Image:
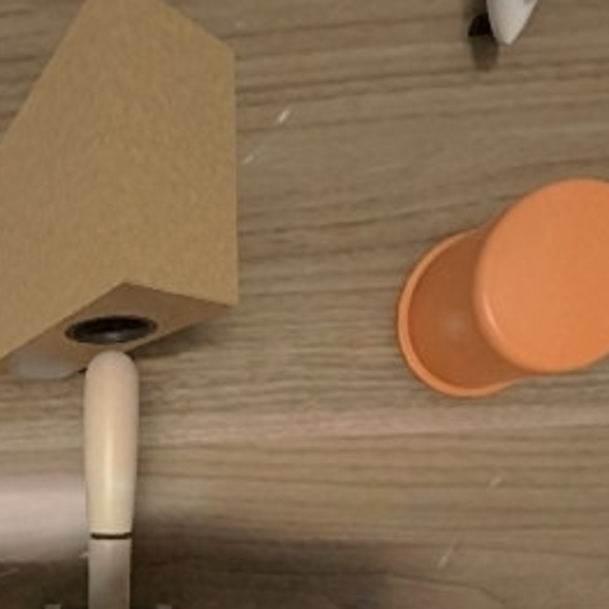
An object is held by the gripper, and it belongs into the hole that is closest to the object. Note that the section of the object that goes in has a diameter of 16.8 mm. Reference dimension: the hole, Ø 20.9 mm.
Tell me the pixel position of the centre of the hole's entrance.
(111, 331)

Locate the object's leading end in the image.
(111, 351)

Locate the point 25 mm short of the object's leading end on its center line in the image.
(111, 436)

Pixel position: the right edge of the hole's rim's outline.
(150, 328)

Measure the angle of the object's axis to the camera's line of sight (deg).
77.6

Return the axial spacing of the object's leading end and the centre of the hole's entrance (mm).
2

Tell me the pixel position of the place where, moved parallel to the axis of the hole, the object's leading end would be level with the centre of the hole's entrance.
(111, 345)

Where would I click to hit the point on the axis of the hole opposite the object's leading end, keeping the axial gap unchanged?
(111, 337)

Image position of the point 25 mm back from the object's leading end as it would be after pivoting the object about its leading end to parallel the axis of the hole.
(116, 436)

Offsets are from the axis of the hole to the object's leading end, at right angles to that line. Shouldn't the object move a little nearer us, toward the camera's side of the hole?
Yes

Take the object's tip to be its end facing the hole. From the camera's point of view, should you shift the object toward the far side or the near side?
The near side

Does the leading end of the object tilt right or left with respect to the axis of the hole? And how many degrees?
3.9° right

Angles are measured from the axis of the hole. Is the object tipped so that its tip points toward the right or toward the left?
Its tip points toward the right.

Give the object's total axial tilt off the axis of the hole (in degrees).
4.1
